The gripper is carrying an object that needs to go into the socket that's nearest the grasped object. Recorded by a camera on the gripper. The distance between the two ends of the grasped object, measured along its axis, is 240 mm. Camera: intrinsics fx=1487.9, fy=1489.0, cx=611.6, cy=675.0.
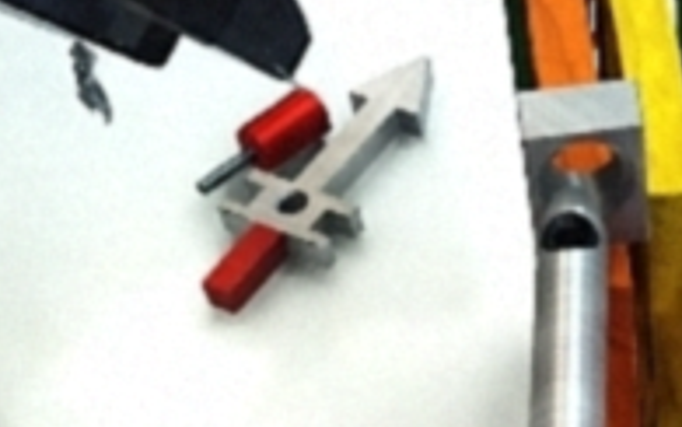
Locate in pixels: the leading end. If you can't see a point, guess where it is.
[573, 200]

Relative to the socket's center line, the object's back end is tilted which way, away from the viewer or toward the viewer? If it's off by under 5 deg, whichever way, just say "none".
none

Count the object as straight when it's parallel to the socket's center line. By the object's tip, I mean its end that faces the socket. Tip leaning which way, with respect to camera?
Away from the camera.

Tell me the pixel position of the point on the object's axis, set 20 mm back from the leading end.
[570, 320]

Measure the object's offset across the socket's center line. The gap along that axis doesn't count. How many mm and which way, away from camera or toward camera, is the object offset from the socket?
2 mm away from the camera.

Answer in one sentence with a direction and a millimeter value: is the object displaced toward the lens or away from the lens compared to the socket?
It is displaced 2 mm away from the lens.

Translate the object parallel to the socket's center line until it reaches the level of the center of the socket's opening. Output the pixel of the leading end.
[572, 193]

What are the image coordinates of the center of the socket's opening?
[587, 180]

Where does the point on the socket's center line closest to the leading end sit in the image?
[588, 187]

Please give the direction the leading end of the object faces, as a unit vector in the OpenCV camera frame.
[0.00, -0.83, 0.56]

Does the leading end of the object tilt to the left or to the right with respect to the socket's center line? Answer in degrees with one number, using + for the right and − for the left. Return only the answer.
6
